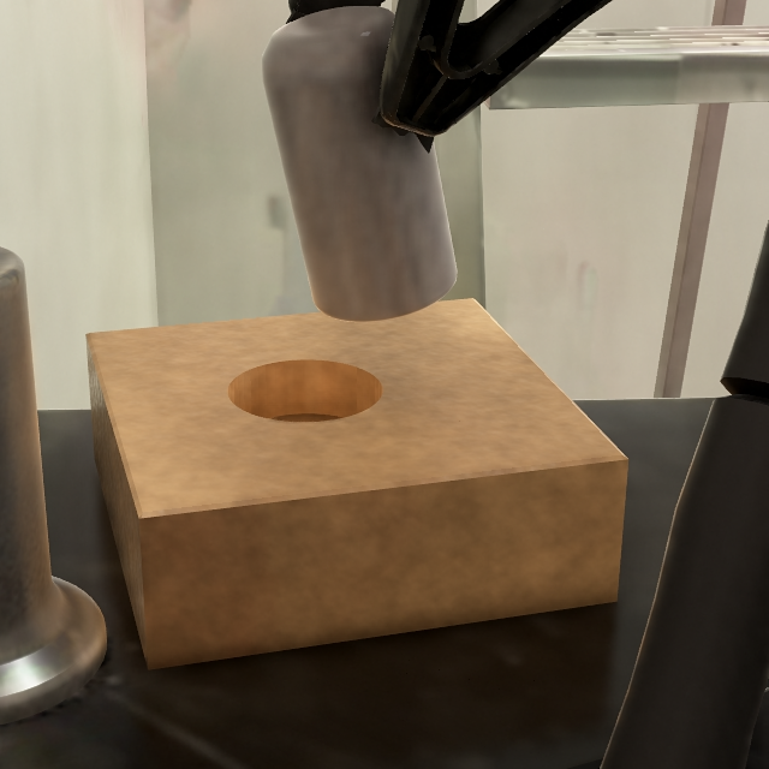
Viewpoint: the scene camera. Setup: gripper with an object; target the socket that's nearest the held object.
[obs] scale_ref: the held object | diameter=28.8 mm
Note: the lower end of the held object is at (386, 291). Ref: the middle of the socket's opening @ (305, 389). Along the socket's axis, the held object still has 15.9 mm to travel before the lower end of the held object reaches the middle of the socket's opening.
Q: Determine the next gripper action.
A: Swing the object's top 11° to the right and 4° away from the viewer, pivoting on its lower end. Move the object 15.7 mm to the left and 11.6 mm toward the viewer. Then slide it straight in.
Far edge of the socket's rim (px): (307, 359)
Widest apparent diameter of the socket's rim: 155 px
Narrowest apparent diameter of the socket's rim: 62 px
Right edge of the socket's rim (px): (382, 389)
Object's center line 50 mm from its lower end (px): (335, 44)
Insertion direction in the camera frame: [-0.01, 0.92, 0.40]
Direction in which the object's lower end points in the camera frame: [0.18, 0.87, 0.46]
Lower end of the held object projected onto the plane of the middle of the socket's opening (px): (385, 366)
